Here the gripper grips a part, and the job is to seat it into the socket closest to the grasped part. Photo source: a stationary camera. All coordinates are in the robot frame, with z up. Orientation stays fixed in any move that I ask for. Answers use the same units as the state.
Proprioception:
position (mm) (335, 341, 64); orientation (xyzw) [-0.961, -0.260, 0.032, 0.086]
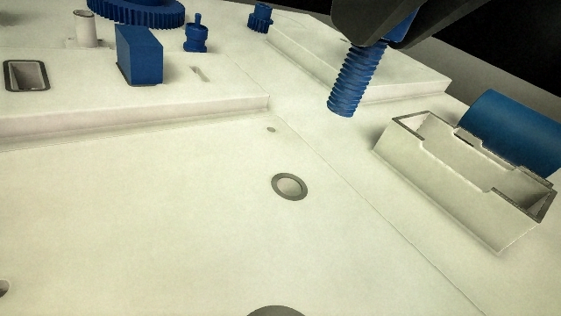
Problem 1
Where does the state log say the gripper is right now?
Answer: (335, 341, 64)

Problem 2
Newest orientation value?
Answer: [-0.961, -0.260, 0.032, 0.086]

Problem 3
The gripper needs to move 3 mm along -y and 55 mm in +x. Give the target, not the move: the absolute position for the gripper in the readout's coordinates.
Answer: (390, 338, 64)
